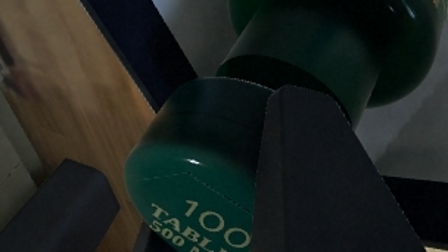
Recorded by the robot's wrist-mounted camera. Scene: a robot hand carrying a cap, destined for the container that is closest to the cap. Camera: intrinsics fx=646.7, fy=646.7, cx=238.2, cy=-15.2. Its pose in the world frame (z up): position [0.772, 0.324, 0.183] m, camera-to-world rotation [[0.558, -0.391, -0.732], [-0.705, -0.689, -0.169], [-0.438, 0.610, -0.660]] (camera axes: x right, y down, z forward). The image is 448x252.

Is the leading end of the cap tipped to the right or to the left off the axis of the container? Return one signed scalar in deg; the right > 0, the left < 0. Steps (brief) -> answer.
Leading end at (259, 149)
10 mm back along its center line: (237, 192)
If it were straight, that would be at (236, 192)
The difference has a component of 1.1 px to the right
At about 5.63 px/mm, that's 1.1 / 5.63 = 0.2 mm
Its back end leans asin(0.2 / 10) = 1° that way, so its leading end points to the left
Final answer: -1
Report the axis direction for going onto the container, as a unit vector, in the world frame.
[0.00, 0.00, -1.00]
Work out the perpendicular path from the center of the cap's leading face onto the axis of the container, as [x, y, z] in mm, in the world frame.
[-3.3, -1.6, 0.0]
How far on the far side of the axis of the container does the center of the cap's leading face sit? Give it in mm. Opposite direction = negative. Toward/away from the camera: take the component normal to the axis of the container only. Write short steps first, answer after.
Leading end at (259, 149), container at (280, 109)
Gap along the axis ≈ 12.7 mm
Pushed straight on, it lands at (285, 100)
Its miss has a component of 10.2 px nearer to the camera
Scale that way ≈ 2.78 px/mm
Offset = 10.2 / 2.78 = 3.7 mm
Final answer: -3.7
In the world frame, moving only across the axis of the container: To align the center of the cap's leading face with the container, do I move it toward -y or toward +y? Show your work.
Move to the right ≈ 0.1 mm, along [0.41, -0.91, 0.00]
Move further from the camera ≈ 3.7 mm, along [-0.91, -0.41, 0.00]
y: 0.1 × -0.91 + 3.7 × -0.41 = -1.6 mm
Final answer: -y
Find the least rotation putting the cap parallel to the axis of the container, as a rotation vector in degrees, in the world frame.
[-1, -1, 0]
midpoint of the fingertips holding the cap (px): (239, 134)
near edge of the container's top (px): (302, 68)
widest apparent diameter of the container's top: 151 px
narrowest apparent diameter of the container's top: 85 px
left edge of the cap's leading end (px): (169, 99)
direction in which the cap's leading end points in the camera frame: [0.42, -0.61, 0.67]
